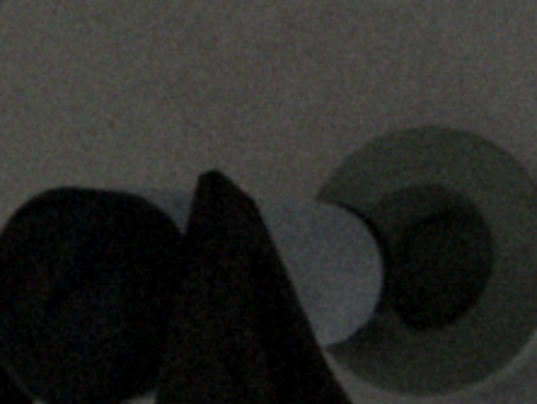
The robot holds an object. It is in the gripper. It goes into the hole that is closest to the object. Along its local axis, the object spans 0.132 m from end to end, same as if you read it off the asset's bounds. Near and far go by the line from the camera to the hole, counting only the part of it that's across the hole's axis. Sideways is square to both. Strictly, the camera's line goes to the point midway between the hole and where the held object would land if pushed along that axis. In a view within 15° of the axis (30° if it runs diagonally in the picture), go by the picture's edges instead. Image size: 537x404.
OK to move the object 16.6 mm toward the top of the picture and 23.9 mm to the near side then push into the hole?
No. Swing the object's tail end 9 deg toward the top of the picture and 6 deg to the far side, pivoting on its leading end. Then make that move, and push it straight in.
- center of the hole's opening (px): (420, 257)
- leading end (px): (326, 273)
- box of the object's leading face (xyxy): [263, 203, 393, 342]
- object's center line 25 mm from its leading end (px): (295, 277)
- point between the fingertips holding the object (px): (144, 222)
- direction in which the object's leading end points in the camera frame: [0.53, -0.04, 0.85]
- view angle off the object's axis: 20 deg
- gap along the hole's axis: 4.5 mm
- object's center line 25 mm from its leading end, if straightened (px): (293, 260)
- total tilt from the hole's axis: 11 deg
